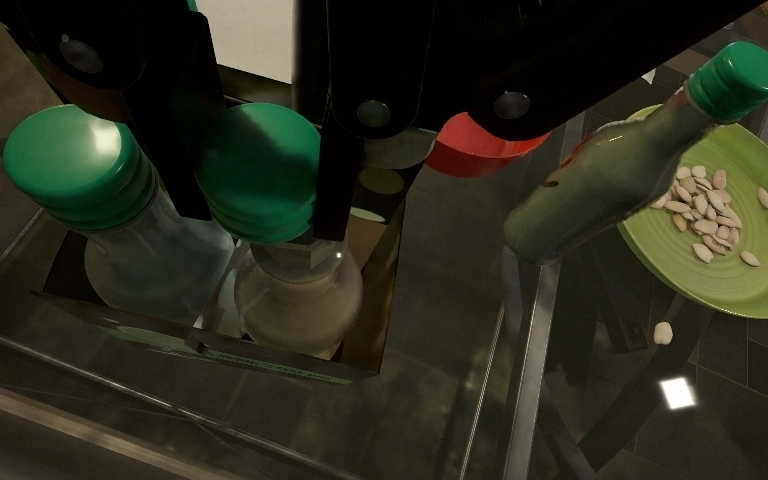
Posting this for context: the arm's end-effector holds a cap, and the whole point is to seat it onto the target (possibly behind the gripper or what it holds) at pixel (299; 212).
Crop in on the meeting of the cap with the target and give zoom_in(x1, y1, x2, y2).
zoom_in(150, 40, 410, 300)
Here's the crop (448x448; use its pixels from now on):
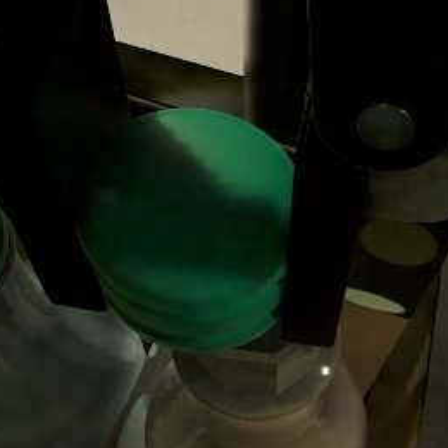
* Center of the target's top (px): (258, 296)
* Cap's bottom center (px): (203, 264)
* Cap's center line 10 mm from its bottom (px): (197, 224)
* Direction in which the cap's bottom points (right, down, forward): [-0.18, 0.37, 0.91]
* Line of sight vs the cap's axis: 28.1 degrees
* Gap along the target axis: 3.8 mm
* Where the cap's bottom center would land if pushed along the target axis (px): (205, 277)
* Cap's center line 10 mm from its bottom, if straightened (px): (197, 223)
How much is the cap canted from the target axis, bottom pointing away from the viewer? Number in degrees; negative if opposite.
0.8
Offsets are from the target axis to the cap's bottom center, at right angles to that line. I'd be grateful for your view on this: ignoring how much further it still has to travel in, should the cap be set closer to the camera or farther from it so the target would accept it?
closer
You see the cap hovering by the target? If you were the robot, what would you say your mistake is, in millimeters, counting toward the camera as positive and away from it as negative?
-3.4 mm
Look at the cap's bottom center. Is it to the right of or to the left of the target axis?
Left
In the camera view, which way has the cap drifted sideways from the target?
To the left
